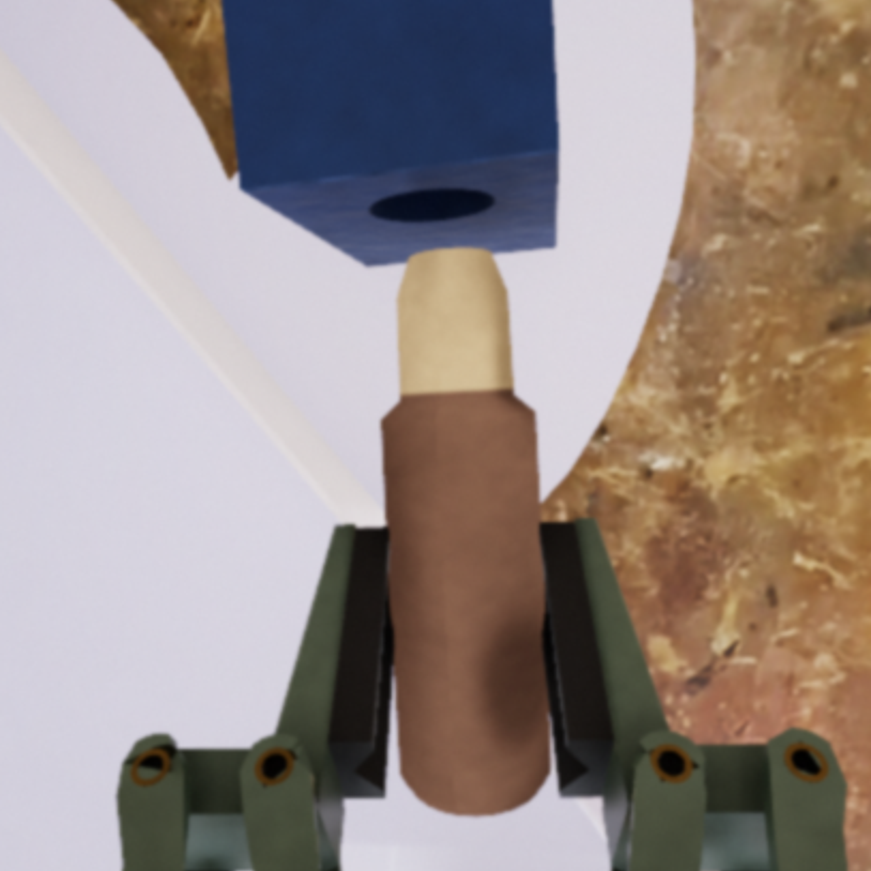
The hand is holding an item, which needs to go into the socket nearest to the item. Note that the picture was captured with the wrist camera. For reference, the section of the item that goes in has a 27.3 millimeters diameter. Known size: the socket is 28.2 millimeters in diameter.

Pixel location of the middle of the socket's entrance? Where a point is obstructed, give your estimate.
[431, 206]
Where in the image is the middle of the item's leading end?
[449, 252]
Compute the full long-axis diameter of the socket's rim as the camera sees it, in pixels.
127 px
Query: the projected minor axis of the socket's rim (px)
32 px
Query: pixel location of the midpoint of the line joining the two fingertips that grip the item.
[465, 558]
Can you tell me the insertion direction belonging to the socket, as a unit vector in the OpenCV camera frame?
[-0.07, -0.99, -0.12]
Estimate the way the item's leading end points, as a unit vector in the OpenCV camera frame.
[-0.06, -0.99, -0.10]
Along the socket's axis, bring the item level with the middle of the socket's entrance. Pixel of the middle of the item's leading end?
[446, 195]
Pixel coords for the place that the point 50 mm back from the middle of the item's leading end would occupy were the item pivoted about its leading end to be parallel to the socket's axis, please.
[464, 483]
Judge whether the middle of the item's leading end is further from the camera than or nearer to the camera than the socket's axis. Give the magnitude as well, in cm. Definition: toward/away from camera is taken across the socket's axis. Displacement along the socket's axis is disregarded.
nearer, 0.9 cm
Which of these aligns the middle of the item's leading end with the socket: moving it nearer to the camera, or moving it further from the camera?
further
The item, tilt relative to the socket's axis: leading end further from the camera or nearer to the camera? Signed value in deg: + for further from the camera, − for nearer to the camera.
1.1
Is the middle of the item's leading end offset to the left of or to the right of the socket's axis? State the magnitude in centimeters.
right, 0.3 cm
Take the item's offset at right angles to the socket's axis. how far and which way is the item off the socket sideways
3 mm right
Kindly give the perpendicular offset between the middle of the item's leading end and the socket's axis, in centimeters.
0.9 cm
